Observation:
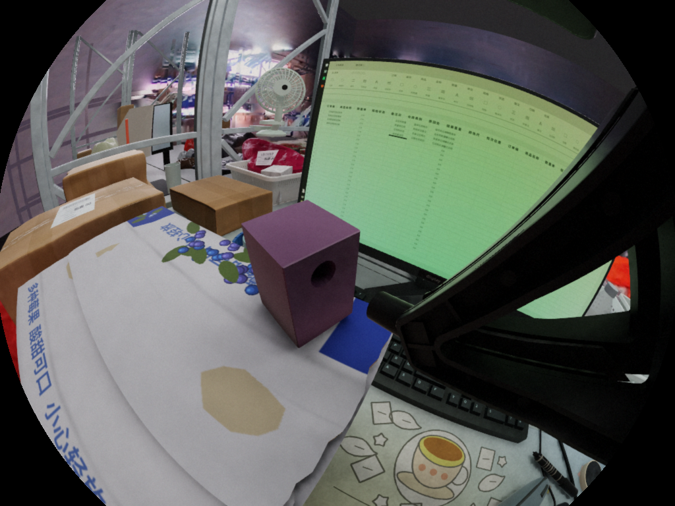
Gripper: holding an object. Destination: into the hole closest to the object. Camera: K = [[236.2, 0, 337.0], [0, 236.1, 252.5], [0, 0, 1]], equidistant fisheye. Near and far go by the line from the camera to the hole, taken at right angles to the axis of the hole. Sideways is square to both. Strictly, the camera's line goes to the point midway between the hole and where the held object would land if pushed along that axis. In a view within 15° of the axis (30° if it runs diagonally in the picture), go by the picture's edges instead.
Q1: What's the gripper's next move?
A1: Tilt the object's tail end 8 degrees toward the bottom of the picture and 9 degrees away from the viewer, pivoting on its leading end. Move the object 3 mm toward the bottom of the picture and 3 mm away from the viewer. Then slide it straight in.
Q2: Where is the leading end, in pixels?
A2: (376, 305)
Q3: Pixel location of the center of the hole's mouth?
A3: (323, 274)
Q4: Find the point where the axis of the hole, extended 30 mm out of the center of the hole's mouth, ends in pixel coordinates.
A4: (388, 328)
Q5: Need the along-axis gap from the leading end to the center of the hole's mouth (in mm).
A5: 24
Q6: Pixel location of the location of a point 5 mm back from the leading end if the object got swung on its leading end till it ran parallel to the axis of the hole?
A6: (389, 315)
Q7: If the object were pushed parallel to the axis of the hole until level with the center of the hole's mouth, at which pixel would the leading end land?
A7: (325, 264)
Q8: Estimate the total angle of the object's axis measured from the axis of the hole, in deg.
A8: 12
